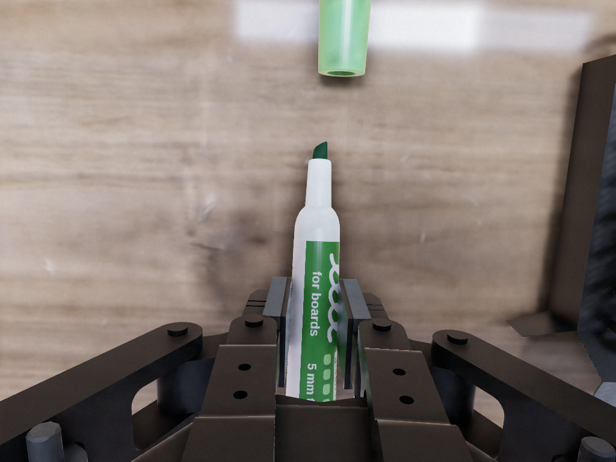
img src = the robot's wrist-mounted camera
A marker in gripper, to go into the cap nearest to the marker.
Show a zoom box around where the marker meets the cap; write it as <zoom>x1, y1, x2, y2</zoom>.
<zoom>190, 40, 390, 240</zoom>
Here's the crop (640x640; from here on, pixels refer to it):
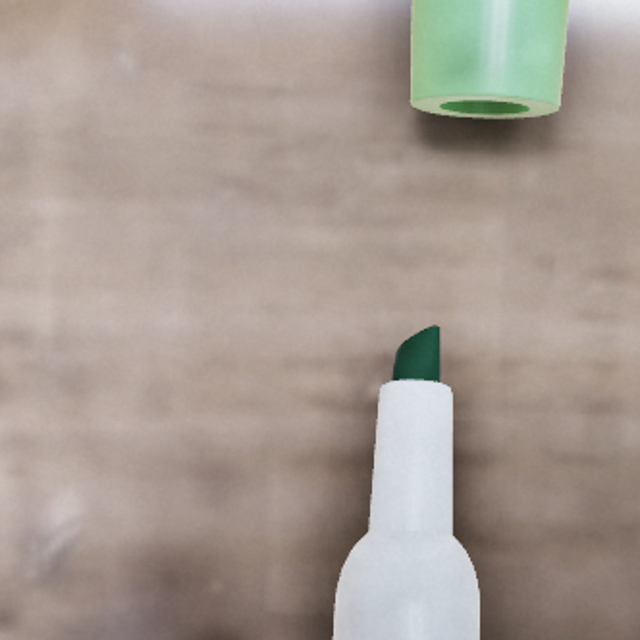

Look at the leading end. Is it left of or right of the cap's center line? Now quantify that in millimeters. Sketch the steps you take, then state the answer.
Leading end at (426, 325), cap at (484, 107)
Gap along the axis ≈ 22.8 mm
Pushed straight in, it lands at (436, 109)
Its miss has a component of 48.6 px left
Scale that way ≈ 9.44 px/mm
Offset = 48.6 / 9.44 = 5.1 mm
So: 5.1 mm left

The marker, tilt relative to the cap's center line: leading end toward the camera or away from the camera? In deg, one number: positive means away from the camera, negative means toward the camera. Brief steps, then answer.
If it were straight, the marker would be seen about 90° from end-on
It's seen about 78° from end-on
Its back end leans 90 - 78 = 12° toward the camera, so its leading end points away from the camera
So: 12

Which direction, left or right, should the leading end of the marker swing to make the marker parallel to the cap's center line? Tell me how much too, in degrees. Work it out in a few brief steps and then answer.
Leading end at (426, 325)
30 mm back along its center line: (415, 596)
If it were straight, that would be at (413, 592)
The difference has a component of 2.7 px right
At about 8.9 px/mm, that's 2.7 / 8.9 = 0.3 mm
Its back end leans asin(0.3 / 30) = 1° that way, so its leading end points left
So: 1 deg right

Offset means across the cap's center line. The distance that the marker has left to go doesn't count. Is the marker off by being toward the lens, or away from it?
Away from the lens, 2.6 mm.

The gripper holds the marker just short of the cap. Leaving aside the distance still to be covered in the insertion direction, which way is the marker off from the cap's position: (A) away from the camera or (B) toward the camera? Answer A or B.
A

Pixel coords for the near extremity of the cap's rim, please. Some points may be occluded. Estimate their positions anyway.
(486, 100)

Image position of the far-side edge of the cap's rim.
(483, 114)

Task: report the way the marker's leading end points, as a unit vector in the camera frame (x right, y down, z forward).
[0.04, -1.00, 0.01]

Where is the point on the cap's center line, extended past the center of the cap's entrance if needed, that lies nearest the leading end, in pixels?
(473, 327)
